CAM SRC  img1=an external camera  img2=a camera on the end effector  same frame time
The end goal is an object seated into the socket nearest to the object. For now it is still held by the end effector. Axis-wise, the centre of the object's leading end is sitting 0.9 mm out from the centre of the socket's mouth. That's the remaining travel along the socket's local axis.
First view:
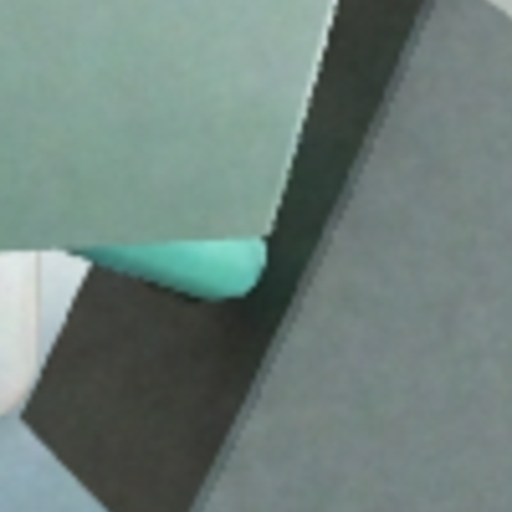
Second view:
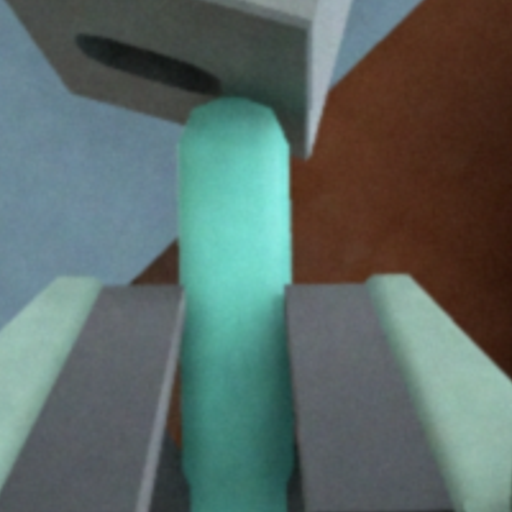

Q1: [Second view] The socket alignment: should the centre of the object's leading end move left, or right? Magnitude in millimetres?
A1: 8 mm left

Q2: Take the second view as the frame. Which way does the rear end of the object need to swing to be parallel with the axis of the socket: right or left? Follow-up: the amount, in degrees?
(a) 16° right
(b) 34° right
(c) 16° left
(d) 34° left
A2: c

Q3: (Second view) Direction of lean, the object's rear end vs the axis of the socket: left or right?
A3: right
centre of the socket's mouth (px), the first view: (185, 232)
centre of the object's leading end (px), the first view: (230, 255)
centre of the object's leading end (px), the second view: (232, 100)
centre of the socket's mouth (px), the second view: (149, 66)
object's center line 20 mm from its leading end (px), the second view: (235, 319)
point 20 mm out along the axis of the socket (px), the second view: (96, 278)
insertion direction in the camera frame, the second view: [0.27, -0.96, -0.10]
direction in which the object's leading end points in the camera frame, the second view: [0.00, -0.99, -0.14]
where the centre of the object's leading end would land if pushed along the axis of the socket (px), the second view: (235, 91)
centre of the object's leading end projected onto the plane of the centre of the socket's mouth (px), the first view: (240, 261)
